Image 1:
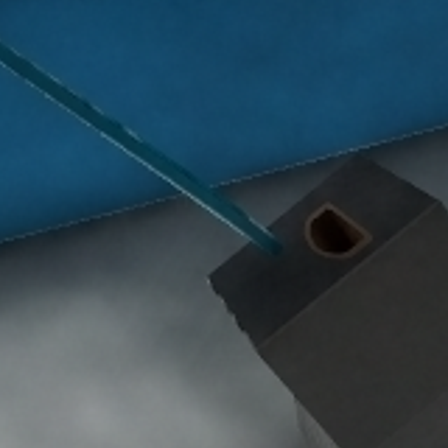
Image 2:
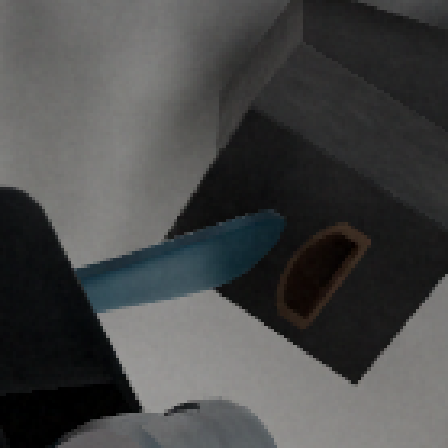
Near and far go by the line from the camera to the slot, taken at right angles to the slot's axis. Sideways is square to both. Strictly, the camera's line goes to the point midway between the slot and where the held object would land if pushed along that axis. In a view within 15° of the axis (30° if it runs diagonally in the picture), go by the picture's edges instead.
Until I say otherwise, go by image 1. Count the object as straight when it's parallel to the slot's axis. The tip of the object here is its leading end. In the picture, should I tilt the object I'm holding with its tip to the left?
Yes

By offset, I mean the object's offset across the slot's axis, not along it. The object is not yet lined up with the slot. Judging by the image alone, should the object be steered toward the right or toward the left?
Toward the right

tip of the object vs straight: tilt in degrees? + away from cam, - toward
-8°
